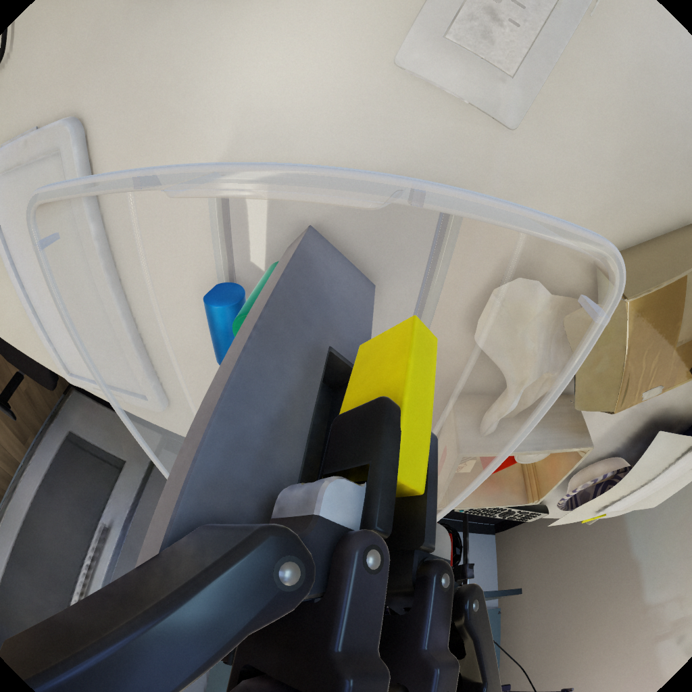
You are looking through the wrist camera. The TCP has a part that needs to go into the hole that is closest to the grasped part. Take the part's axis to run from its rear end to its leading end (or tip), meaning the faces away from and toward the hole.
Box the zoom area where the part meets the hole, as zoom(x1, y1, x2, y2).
zoom(200, 250, 510, 560)
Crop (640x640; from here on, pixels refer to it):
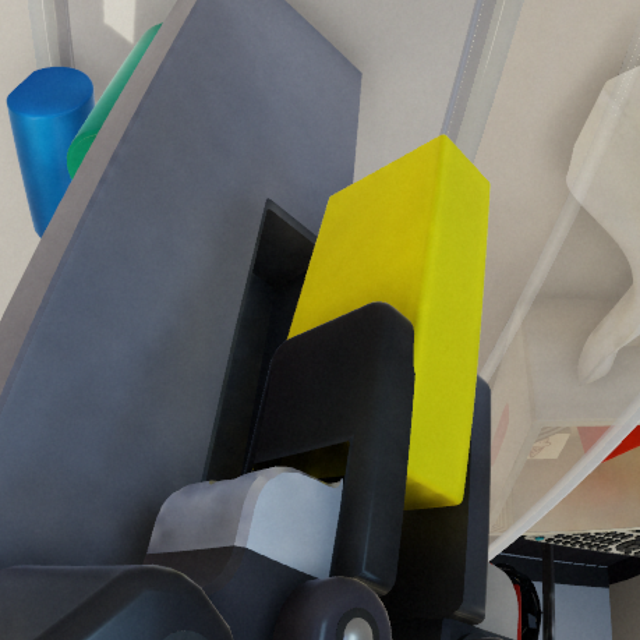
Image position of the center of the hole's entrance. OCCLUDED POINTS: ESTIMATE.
(278, 360)
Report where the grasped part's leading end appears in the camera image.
(320, 342)
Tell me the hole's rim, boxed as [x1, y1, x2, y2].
[199, 206, 330, 548]
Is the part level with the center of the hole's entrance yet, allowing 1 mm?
no
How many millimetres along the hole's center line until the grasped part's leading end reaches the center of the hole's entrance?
8.1 mm
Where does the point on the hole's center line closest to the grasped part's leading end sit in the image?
(310, 344)
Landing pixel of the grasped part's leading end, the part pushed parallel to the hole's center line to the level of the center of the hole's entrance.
(288, 357)
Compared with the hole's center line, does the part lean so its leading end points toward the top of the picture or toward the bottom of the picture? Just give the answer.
up
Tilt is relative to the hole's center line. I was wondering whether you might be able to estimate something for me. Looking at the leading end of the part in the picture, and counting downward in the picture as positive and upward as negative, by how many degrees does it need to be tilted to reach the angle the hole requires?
+5°
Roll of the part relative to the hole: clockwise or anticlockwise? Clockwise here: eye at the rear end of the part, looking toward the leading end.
clockwise
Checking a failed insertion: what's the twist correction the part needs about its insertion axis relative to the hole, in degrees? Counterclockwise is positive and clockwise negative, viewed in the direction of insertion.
2°
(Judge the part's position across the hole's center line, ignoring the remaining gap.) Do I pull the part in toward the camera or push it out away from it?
Pull it in toward the camera, 2.7 mm.
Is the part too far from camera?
Yes
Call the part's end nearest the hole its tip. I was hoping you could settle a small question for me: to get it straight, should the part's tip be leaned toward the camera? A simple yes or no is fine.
Yes
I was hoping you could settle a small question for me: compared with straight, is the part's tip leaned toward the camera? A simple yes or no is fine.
No
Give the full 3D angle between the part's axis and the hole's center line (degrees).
8°
